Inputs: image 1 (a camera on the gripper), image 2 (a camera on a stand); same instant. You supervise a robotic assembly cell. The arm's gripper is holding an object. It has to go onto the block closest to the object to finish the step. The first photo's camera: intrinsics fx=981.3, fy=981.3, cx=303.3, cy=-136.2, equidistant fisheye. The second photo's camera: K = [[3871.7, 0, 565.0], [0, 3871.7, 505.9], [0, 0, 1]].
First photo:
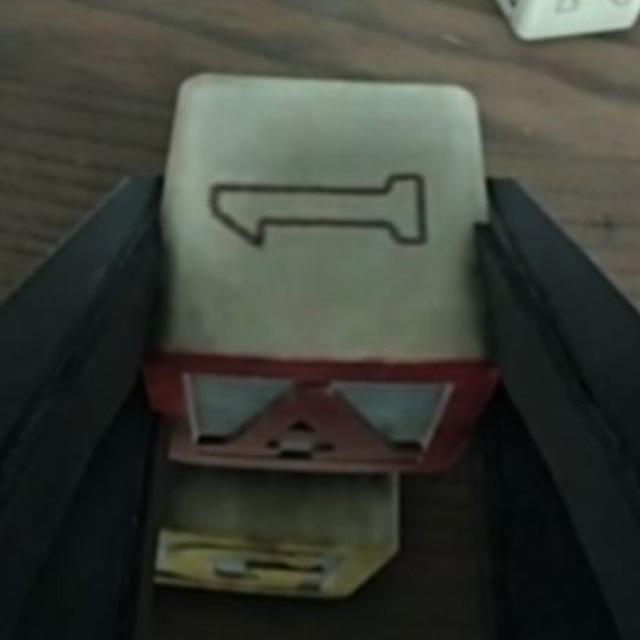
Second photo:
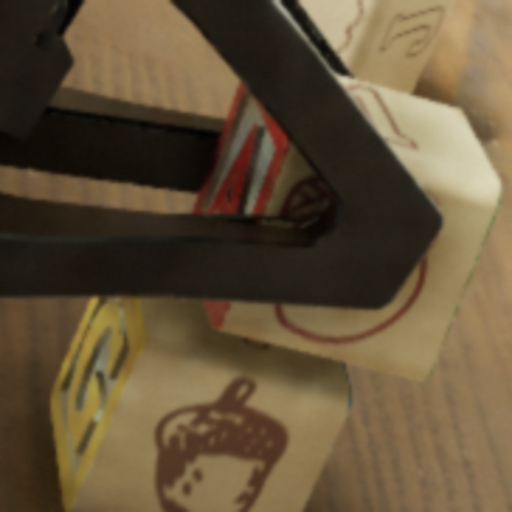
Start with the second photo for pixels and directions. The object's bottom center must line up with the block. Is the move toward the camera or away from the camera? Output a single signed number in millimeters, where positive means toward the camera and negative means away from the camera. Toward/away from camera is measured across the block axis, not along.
-1
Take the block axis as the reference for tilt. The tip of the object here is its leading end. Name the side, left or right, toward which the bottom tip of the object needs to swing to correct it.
left
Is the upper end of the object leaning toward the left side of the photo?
Yes
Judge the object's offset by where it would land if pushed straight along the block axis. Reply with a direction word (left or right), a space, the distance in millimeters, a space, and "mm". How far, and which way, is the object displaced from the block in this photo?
right 8 mm
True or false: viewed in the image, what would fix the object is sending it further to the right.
False
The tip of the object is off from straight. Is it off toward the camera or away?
toward
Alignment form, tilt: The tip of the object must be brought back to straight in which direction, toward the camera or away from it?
The tip must be brought back 7° away from the camera.
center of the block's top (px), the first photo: (269, 414)
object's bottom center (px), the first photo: (312, 347)
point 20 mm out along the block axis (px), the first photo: (299, 340)
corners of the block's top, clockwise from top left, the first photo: (155, 282), (395, 310), (398, 550), (121, 525)
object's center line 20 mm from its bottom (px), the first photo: (321, 262)
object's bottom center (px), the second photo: (301, 315)
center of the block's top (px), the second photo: (238, 310)
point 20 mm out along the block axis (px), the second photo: (292, 189)
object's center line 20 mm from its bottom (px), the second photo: (352, 183)
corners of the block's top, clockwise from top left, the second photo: (121, 224), (328, 282), (357, 398), (141, 340)
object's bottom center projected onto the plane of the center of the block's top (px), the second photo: (290, 339)
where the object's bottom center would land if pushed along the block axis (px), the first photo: (306, 362)
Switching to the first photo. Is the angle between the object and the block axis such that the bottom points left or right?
right
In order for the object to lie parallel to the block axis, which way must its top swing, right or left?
right
